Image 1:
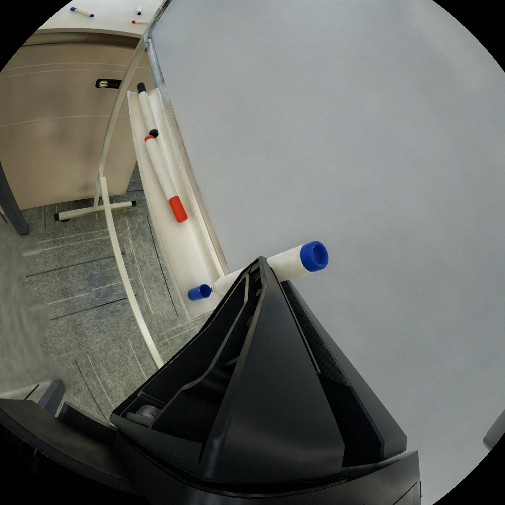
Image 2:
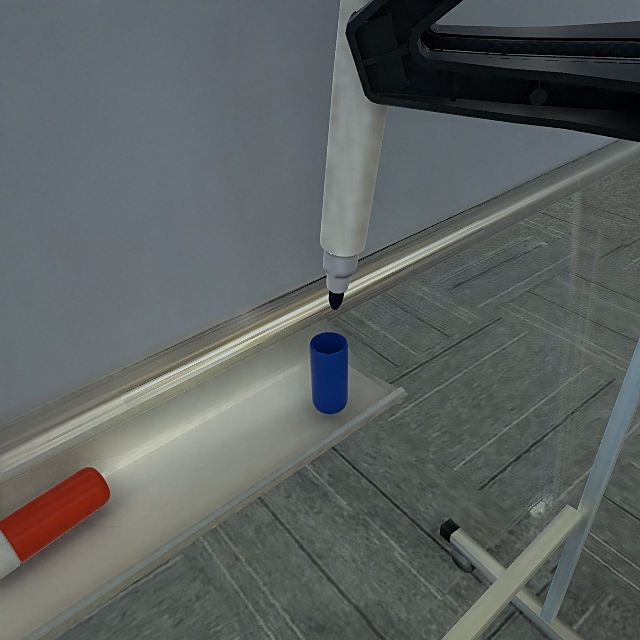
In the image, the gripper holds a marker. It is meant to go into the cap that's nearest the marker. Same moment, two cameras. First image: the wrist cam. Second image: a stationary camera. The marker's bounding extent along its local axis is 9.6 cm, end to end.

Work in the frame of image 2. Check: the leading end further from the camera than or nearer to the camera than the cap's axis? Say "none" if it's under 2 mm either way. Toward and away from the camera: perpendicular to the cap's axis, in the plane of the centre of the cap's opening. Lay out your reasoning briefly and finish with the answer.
Image 2: leading end at [334, 309], cap at [328, 343]
Image 1: leading end at [211, 289], cap at [205, 290]
Let g be the gap along the axis, d the offset away from image 2's camera, and s the offset to the right in image 2
s ≈ 1.6 mm
In image 2 it looks 8.8 mm out along the axis: 0.79 g + 0.61 d = 8.8
In image 1 it looks 0.7 mm across the axis (down is positive): 0.62 d + 0.78 s = 0.7
Solving: g = 11.8 mm, d = -0.9 mm
Answer: none

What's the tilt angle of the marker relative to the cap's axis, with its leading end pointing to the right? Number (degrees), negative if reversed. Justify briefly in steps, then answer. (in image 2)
Leading end at [334, 309]
50 mm back along its center line: [357, 120]
If it were straight, that would be at [335, 111]
The difference has a component of 21.9 px to the right
At about 4.87 px/mm, that's 21.9 / 4.87 = 4.5 mm
Its back end leans asin(4.5 / 50) = 5° that way, so its leading end points to the left
Answer: -5

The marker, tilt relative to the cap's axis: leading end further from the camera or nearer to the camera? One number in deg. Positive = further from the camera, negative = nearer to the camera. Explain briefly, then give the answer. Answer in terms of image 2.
If it were straight, the marker would be seen about 56° from end-on
It's seen about 50° from end-on
Its back end leans 56 - 50 = 6° nearer to the camera, so its leading end points further from the camera
Answer: +6

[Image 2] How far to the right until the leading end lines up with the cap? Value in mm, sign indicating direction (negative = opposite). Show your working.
Leading end at [334, 309], cap at [328, 343]
Gap along the axis ≈ 11.9 mm
Pushed straight in, it lands at [334, 345]
Its miss has a component of 5.9 px to the right
Scale that way ≈ 3.66 px/mm
Offset = 5.9 / 3.66 = 1.6 mm
Answer: -1.6
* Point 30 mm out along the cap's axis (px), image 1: [226, 283]
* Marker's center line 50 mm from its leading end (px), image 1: [248, 278]
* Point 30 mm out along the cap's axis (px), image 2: [328, 245]
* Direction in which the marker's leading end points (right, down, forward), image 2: [-0.08, 0.75, 0.66]
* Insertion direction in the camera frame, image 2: [0.01, 0.82, 0.58]
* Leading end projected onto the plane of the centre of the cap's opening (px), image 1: [203, 292]

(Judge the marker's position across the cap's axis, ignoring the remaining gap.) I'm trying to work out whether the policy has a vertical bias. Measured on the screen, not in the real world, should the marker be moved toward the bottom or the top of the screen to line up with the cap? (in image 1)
Top

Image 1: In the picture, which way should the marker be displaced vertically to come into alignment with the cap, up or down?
Up
